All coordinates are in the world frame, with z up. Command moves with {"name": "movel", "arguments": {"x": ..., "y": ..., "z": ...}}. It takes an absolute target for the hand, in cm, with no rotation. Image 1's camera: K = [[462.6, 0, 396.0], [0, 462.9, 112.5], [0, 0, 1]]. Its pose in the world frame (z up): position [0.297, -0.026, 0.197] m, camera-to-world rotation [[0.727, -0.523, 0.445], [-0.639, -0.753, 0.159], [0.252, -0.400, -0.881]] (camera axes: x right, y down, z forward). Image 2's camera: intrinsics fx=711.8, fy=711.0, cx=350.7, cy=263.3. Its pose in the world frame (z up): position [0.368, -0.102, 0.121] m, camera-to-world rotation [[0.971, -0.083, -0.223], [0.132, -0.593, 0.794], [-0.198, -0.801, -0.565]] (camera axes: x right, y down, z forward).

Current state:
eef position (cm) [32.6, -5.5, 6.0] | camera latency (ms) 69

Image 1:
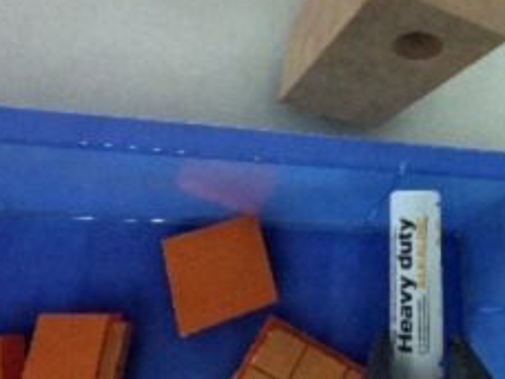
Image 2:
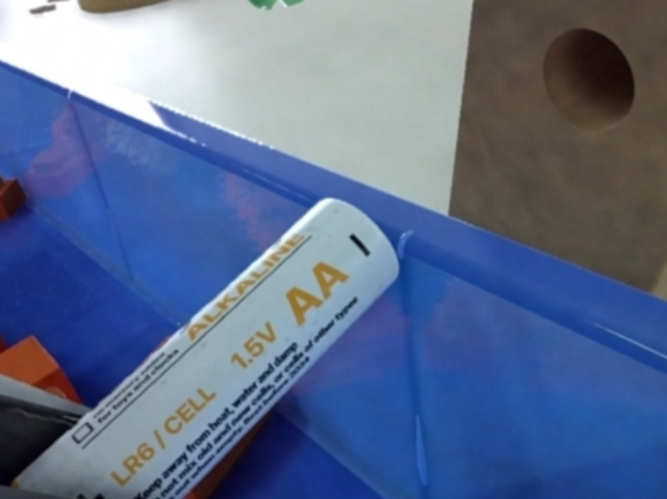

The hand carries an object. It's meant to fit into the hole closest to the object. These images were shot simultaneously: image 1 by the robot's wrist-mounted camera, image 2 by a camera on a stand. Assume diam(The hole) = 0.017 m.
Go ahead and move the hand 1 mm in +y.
{"name": "movel", "arguments": {"x": 32.6, "y": -5.4, "z": 6.0}}
